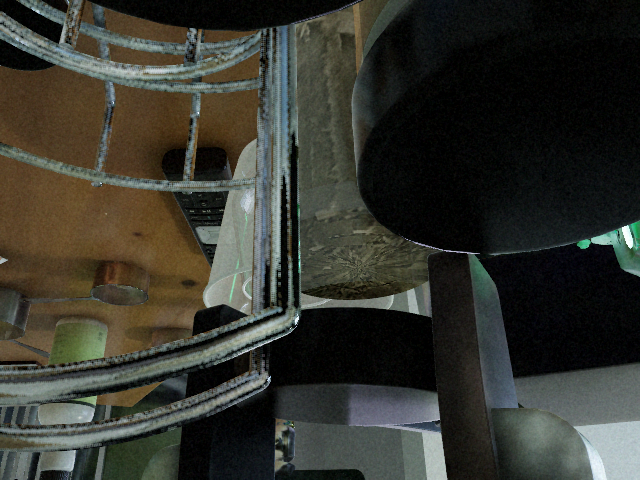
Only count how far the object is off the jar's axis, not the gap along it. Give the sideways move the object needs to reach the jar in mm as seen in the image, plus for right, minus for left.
+2.6 mm
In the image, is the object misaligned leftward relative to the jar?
Yes
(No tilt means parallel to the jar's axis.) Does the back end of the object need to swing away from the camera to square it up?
No
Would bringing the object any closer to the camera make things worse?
Yes
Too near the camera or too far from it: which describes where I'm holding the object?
Too near the camera.
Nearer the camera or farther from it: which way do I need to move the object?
Farther from it.
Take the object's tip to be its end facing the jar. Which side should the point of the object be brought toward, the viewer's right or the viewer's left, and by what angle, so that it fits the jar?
The viewer's left, 3°
